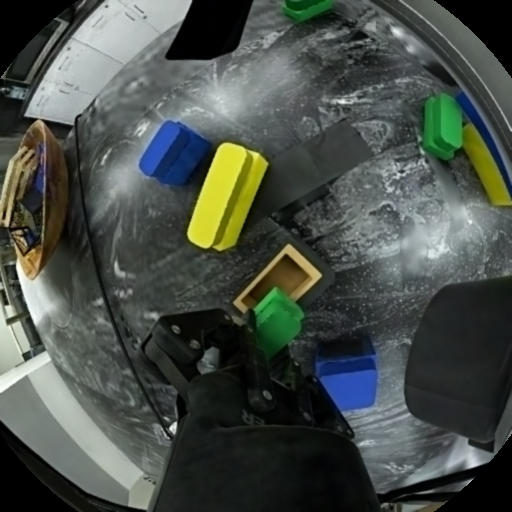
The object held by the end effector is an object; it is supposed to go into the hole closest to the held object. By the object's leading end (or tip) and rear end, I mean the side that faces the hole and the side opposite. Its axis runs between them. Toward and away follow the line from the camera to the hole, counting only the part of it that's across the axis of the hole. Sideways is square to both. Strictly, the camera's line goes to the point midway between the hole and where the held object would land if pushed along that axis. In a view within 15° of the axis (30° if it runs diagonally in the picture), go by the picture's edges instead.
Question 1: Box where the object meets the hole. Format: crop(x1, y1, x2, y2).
crop(170, 240, 350, 420)
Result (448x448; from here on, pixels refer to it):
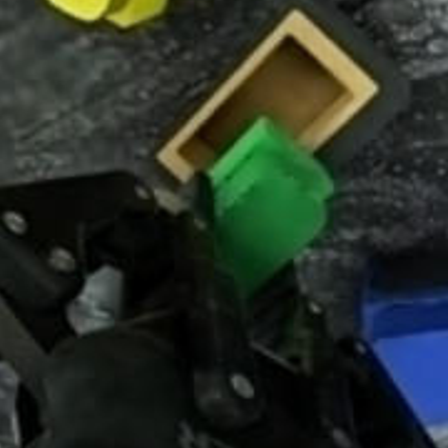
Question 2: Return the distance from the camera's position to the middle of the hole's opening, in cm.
19.2 cm
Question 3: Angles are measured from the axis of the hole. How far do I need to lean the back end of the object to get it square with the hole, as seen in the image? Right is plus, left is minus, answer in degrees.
-13°
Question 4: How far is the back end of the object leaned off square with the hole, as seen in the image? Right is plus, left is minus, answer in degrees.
13°
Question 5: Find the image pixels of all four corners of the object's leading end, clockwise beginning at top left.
[263, 114], [326, 168], [210, 279], [147, 232]
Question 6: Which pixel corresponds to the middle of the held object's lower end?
[235, 203]
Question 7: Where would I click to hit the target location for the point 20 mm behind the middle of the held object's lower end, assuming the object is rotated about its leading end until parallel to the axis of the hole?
[221, 230]
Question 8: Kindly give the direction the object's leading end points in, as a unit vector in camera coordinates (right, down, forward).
[0.01, -0.16, 0.99]
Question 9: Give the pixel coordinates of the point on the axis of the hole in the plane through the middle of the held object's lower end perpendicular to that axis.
[256, 134]
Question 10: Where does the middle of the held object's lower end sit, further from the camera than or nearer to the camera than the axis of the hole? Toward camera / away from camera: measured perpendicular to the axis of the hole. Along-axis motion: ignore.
further
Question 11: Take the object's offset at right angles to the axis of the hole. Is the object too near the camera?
No
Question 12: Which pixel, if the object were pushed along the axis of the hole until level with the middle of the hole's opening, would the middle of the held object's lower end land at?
[241, 192]
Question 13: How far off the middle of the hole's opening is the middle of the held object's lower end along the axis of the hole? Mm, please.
9 mm
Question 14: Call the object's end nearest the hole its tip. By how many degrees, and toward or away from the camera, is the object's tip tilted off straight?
8 degrees, away from the camera.
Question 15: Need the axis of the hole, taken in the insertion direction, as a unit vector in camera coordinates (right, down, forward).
[0.27, -0.18, 0.95]
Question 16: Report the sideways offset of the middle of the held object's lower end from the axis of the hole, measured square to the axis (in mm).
28
